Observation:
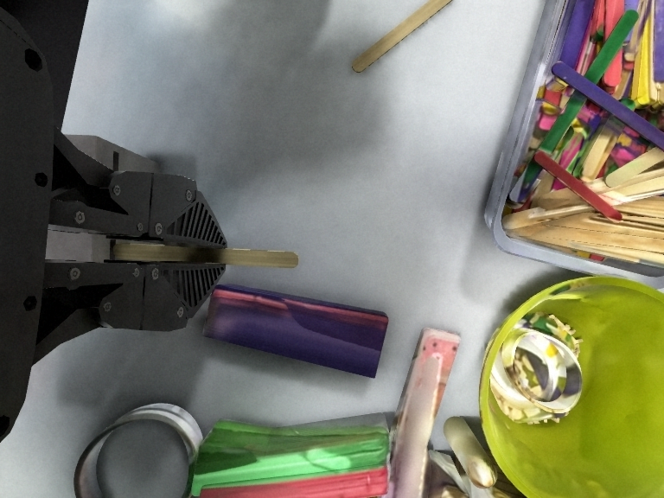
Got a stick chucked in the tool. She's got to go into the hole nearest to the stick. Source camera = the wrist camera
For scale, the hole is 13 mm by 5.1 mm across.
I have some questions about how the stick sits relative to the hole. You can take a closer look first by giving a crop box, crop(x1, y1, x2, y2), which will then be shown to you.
crop(90, 230, 190, 330)
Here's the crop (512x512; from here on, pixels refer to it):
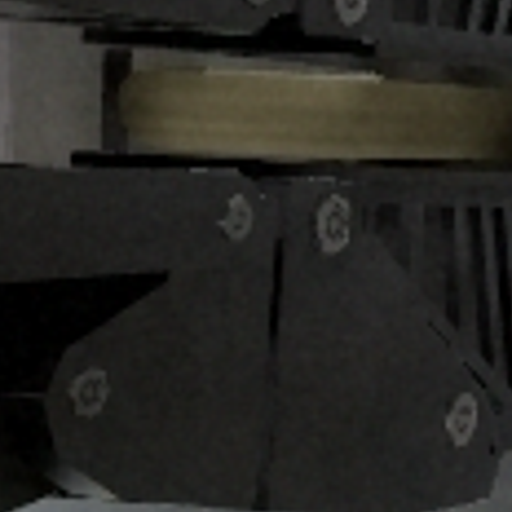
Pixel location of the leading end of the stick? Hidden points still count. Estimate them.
[123, 105]
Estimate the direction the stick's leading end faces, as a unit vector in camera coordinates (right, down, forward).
[-1.00, -0.05, 0.07]
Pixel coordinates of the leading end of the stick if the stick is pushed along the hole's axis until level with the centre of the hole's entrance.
[115, 105]
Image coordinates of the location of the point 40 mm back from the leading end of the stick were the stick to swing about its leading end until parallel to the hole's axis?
[465, 121]
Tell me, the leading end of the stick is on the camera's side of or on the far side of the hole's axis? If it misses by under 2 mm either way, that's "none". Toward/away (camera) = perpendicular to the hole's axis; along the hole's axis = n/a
none
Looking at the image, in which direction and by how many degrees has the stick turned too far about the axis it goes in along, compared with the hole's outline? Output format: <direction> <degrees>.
counterclockwise 16
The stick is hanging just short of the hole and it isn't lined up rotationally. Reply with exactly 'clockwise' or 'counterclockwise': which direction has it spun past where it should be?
counterclockwise
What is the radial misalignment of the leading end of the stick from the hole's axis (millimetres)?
0.2 mm
